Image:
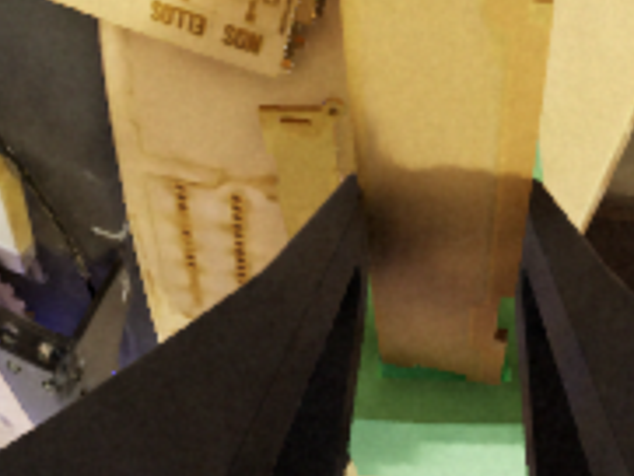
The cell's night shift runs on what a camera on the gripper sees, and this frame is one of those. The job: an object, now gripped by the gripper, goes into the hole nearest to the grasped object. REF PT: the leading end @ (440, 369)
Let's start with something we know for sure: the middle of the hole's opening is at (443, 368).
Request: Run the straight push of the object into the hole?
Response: No. Twist the object 11 degrees counterclockwise, as seen from its back end. Then push it straight in.

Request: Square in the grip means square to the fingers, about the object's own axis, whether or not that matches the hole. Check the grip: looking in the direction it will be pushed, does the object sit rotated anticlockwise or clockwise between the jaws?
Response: It sits rotated clockwise between the jaws.

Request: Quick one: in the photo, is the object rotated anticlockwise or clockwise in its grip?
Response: It's rotated clockwise in its grip.
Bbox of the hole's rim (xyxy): [375, 354, 510, 381]
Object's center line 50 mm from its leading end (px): (441, 228)
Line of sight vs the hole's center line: 28 degrees
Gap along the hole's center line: 1 mm
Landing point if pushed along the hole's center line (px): (440, 370)
